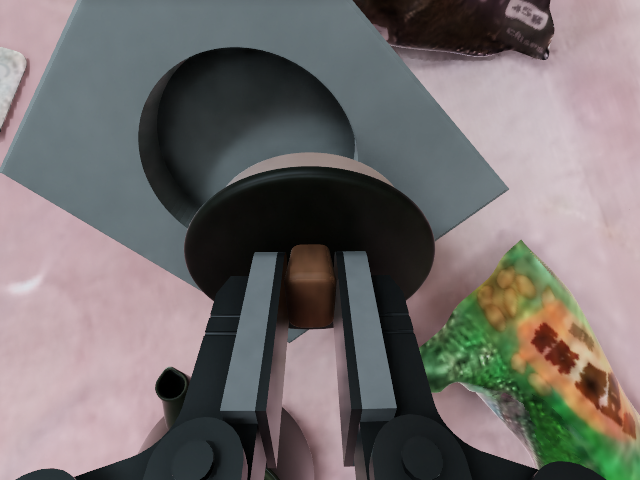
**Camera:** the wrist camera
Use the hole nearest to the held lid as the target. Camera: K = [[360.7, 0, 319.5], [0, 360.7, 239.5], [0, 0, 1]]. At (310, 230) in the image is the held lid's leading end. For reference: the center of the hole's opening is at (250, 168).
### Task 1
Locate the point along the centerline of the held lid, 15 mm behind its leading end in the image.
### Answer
(310, 275)
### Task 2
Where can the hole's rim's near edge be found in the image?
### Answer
(267, 51)
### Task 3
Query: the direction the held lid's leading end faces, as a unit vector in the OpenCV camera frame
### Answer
[-0.02, -0.75, 0.67]
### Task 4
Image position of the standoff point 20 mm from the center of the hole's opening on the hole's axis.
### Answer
(236, 201)
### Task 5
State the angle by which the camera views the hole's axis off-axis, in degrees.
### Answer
27°
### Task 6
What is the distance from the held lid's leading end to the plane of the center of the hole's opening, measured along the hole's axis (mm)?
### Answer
20 mm
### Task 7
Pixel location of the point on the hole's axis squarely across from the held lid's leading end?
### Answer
(236, 201)
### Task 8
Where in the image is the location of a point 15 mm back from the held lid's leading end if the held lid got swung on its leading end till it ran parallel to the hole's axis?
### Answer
(308, 266)
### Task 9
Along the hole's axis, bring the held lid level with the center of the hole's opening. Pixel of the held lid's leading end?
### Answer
(312, 194)
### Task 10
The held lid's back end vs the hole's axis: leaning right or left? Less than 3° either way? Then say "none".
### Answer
right
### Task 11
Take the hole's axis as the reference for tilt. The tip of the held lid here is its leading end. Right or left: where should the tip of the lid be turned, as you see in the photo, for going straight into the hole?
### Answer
right
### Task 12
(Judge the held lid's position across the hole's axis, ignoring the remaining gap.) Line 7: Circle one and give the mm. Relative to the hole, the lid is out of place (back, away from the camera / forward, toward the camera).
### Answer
Back, away from the camera, 4 mm
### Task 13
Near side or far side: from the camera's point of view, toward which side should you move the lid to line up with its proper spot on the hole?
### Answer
Near side
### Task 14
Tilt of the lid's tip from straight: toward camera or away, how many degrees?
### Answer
Toward, 11°
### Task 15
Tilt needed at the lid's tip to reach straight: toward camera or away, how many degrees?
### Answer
Away, 11°
